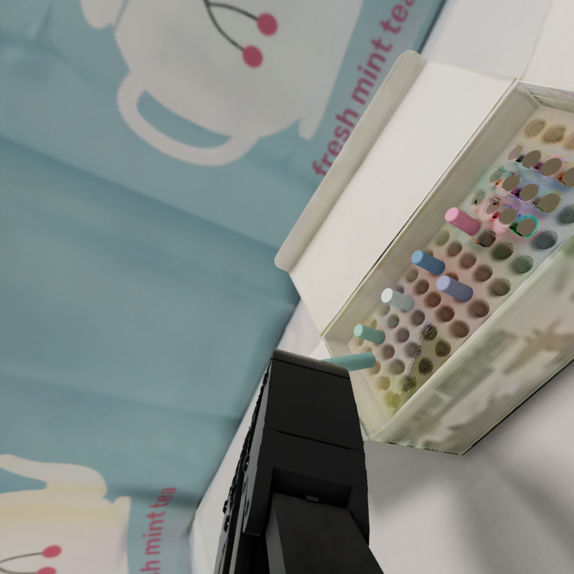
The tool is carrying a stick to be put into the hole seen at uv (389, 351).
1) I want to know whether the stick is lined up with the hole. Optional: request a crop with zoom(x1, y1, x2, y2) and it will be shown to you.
zoom(320, 320, 420, 420)
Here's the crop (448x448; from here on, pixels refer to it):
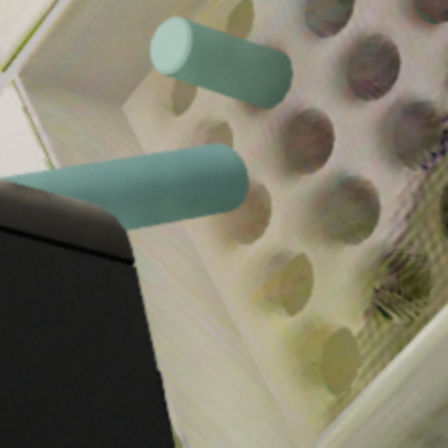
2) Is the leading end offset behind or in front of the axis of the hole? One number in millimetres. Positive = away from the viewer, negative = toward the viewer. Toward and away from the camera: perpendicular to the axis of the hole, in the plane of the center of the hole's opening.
-2.5
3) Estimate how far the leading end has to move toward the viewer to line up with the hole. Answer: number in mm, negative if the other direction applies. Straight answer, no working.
-2.5
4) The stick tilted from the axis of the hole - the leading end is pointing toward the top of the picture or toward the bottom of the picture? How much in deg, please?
up, 16°
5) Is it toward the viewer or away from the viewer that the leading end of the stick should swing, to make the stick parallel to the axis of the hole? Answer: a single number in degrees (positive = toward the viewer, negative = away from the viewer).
11
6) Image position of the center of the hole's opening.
[309, 141]
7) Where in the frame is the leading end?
[221, 177]
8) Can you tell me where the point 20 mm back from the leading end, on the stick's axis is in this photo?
[113, 196]
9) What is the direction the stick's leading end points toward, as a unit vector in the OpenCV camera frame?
[0.77, 0.01, 0.63]
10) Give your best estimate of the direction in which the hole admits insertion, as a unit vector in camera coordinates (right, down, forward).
[0.83, 0.31, 0.47]
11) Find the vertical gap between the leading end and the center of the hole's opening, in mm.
15.2 mm
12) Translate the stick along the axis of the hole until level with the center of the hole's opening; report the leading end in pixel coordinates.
[306, 203]
